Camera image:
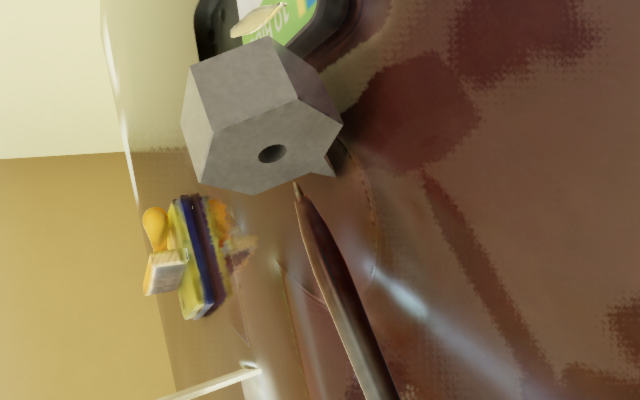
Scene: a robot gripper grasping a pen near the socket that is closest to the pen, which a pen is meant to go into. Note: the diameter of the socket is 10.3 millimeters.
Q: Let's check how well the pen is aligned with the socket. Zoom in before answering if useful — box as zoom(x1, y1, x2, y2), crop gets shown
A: zoom(200, 100, 360, 260)
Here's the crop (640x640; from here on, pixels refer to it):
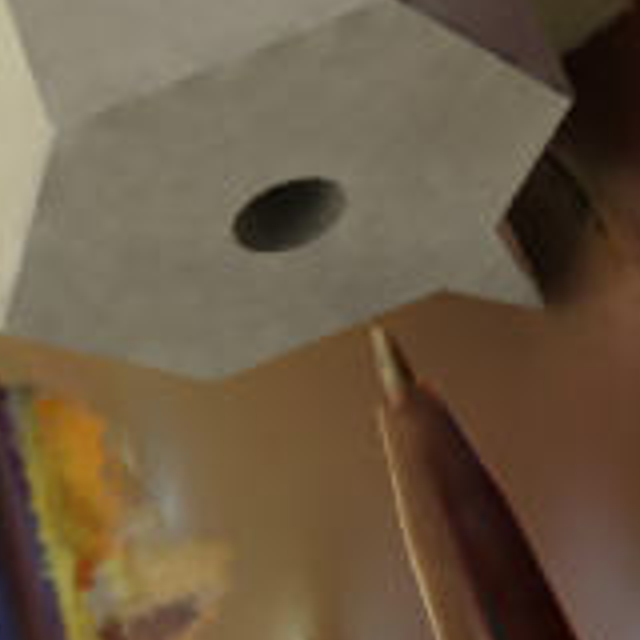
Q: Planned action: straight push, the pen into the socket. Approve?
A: Not yet. Move the pen 3 mm left and 8 mm towards the camera. Then slide it straight in.
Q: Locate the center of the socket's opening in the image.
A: (289, 216)
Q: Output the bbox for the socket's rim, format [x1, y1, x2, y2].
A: [231, 177, 347, 252]
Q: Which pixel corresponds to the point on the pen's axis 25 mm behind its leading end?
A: (478, 572)
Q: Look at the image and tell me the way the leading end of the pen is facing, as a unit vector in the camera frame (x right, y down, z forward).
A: [-0.36, -0.84, 0.40]
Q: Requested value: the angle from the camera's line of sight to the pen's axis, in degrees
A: 62.4 degrees
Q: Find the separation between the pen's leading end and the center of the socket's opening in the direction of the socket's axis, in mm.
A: 8 mm
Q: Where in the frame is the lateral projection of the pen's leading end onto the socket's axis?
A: (321, 292)
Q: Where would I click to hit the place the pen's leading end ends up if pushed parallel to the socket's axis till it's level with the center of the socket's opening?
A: (343, 245)
